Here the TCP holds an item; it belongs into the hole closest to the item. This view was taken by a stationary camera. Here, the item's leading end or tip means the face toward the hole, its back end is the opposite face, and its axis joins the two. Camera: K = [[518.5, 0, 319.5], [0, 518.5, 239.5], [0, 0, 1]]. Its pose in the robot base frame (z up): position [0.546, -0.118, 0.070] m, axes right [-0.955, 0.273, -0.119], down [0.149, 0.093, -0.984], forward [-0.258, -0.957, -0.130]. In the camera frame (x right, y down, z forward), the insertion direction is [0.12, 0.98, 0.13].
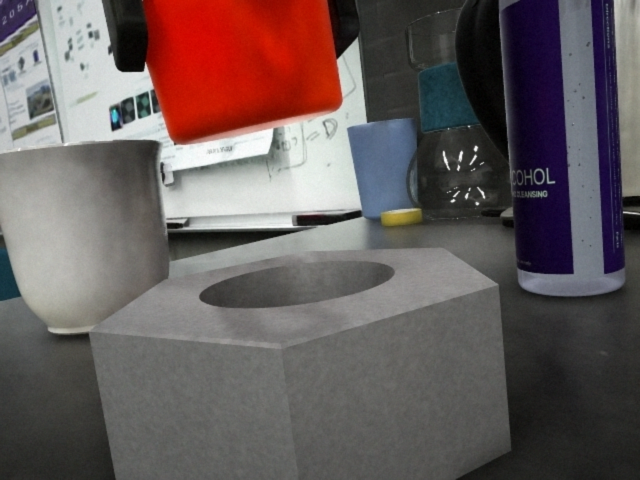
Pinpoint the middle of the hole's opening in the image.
x=297, y=280
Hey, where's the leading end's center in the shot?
x=259, y=128
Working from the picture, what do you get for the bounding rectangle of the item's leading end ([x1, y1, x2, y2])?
[174, 109, 342, 146]
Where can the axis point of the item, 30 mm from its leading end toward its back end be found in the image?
x=234, y=21
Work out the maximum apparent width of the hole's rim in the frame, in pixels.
197 px
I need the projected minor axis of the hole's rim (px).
40 px
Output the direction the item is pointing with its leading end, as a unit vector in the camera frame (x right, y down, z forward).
[0.21, 0.96, 0.19]
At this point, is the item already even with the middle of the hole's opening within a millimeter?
No
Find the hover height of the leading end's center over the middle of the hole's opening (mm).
43.6 mm
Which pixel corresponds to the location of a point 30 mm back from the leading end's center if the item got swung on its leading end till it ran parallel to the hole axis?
x=245, y=21
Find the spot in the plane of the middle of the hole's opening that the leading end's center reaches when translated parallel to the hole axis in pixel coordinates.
x=278, y=274
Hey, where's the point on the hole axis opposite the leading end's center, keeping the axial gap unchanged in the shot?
x=277, y=121
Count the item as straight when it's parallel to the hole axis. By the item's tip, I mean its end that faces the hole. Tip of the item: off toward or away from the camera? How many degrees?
Away, 3°
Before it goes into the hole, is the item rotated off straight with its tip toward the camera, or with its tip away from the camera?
It's rotated with its tip away from the camera.
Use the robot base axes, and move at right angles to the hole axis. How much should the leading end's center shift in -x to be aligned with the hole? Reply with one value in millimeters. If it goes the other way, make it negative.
+2.6
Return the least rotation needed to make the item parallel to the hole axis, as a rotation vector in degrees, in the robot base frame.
[2, -6, 0]
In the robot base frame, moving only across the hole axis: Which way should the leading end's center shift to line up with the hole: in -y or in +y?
+y
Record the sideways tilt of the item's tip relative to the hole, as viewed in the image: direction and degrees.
Right, 6°
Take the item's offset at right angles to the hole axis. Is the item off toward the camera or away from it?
away
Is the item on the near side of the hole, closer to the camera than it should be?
No
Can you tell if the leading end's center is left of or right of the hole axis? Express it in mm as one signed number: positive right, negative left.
-5.1
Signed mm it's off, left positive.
5.1 mm
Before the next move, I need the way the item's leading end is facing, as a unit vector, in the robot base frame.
[-0.11, -0.03, -0.99]
